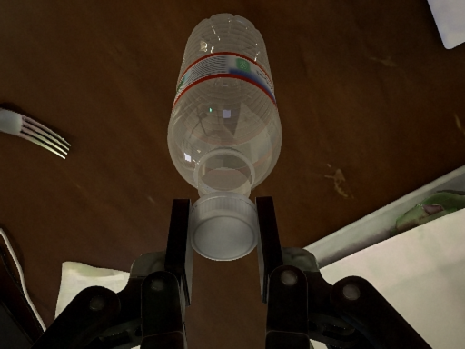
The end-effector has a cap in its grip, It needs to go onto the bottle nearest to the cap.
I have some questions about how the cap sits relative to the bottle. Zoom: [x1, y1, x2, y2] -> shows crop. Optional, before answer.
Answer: [140, 130, 300, 290]
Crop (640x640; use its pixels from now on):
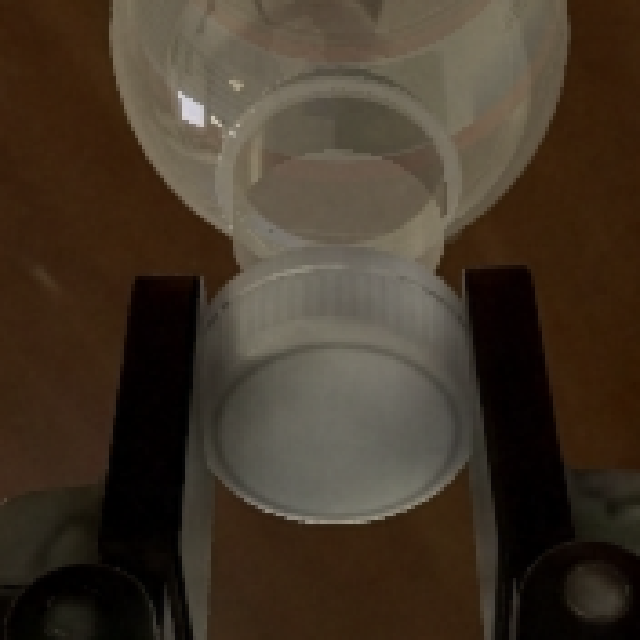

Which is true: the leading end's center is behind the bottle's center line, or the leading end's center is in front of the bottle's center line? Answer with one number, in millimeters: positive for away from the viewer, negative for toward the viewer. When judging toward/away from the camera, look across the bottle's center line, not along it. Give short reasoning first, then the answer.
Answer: Leading end at [336, 351], bottle at [338, 238]
Gap along the axis ≈ 24.9 mm
Pushed straight on, it lands at [337, 209]
Its miss has a component of 28.6 px toward the viewer
Scale that way ≈ 7.06 px/mm
Offset = 28.6 / 7.06 = 4.1 mm
So: -4.1

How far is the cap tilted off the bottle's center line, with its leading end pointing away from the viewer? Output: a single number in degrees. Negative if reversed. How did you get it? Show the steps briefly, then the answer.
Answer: Leading end at [336, 351]
10 mm back along its center line: [336, 421]
If it were straight, that would be at [335, 418]
The difference has a component of 3.6 px away from the viewer
At about 7.64 px/mm, that's 3.6 / 7.64 = 0.5 mm
Its rear end leans asin(0.5 / 10) = 3° that way, so its leading end points toward the viewer
So: -3

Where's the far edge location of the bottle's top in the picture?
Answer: [337, 322]

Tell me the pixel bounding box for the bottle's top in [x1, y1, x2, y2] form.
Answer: [230, 149, 445, 321]

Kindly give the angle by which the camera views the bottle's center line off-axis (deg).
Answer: 37

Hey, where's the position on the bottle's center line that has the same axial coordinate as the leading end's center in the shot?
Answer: [336, 381]
